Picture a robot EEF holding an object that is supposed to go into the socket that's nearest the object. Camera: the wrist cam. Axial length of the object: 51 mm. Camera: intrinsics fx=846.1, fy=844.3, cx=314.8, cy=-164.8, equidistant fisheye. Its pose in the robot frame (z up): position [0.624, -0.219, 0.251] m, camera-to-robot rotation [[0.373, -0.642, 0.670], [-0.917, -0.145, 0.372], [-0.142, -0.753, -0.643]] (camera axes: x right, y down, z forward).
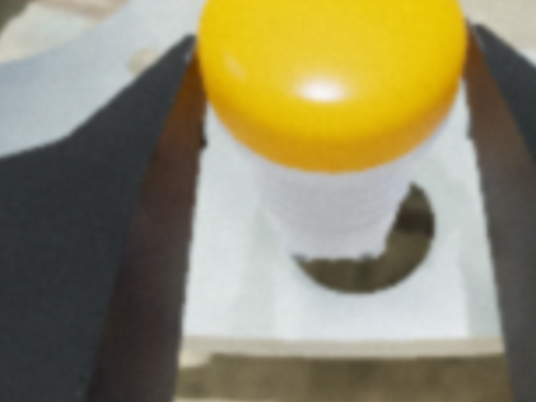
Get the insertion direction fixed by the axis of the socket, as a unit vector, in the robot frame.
[0.00, 0.00, -1.00]
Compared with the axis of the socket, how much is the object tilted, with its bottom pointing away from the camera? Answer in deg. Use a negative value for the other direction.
-1
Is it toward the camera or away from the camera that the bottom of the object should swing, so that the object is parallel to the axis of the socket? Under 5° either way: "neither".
neither
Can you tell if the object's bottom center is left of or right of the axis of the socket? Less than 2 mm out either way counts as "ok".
Left
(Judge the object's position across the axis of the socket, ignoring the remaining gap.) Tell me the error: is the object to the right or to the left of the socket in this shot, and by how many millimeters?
To the left, 4 millimeters
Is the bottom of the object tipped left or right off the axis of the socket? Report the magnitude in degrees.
Left, 8°
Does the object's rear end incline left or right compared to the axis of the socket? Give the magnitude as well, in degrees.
Right, 8°
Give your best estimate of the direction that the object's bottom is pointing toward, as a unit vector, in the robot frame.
[-0.09, 0.10, -0.99]
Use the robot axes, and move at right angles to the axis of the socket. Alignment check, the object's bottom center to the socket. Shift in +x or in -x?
+x
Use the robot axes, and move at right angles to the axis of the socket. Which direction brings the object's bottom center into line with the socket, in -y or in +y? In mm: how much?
-y, 3 mm
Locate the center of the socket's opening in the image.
(360, 226)
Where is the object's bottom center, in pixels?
(332, 228)
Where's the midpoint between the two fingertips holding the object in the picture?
(331, 38)
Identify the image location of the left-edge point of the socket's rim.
(288, 246)
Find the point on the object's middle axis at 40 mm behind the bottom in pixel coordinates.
(332, 66)
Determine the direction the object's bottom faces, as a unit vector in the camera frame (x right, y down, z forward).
[0.02, 0.79, 0.61]
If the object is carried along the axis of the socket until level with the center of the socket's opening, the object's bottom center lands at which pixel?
(333, 234)
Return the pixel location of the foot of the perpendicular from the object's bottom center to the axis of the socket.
(359, 220)
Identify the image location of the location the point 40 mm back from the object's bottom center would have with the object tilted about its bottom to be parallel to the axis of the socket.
(283, 83)
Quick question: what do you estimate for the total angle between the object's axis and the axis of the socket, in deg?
8°
